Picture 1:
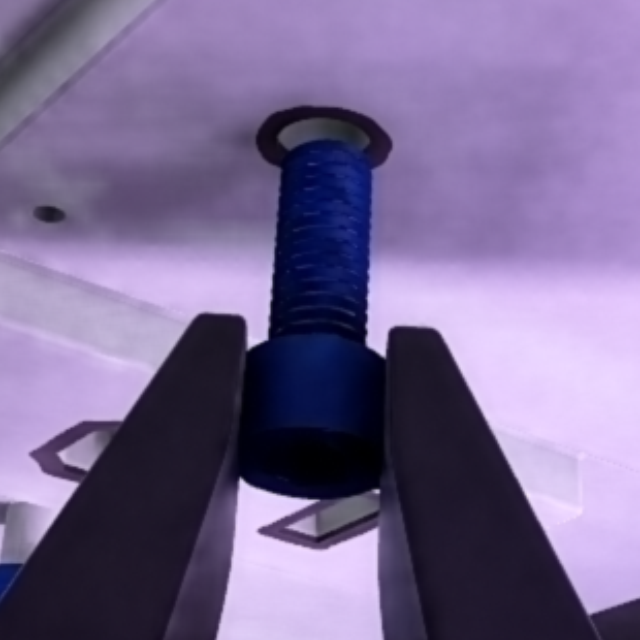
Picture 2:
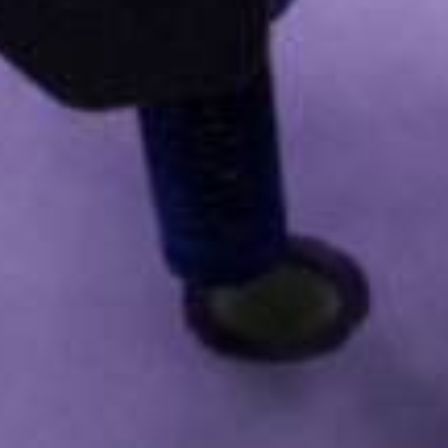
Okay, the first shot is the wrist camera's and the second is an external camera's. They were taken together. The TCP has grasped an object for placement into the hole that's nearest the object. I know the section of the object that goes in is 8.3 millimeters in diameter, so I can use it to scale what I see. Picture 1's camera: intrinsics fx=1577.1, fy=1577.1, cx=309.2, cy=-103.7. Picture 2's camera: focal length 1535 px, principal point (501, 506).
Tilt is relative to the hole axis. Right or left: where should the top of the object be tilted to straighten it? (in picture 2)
right

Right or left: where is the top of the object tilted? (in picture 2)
left

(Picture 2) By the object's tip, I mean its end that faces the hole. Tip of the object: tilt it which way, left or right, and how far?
4° to the left

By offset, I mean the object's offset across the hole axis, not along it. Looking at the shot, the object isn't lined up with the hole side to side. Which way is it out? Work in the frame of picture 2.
Left

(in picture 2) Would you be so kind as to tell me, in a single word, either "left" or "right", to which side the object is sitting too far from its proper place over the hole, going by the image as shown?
left

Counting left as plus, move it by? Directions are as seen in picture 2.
-3.2 mm
